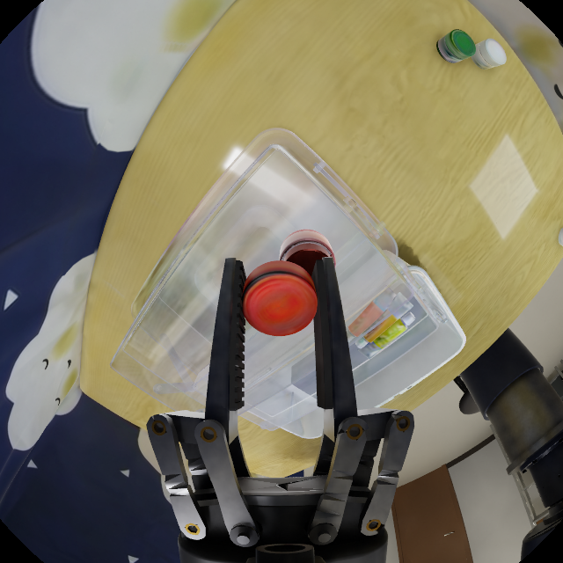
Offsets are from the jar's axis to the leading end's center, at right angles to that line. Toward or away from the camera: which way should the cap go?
Toward the camera

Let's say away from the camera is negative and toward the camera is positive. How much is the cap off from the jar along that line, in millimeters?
-1.2 mm

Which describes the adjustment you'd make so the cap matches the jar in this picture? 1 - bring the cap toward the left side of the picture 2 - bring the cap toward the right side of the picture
2

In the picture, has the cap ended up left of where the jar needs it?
Yes

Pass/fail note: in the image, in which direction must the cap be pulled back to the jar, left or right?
Right

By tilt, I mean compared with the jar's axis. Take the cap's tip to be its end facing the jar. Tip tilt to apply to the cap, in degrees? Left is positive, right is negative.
-3°
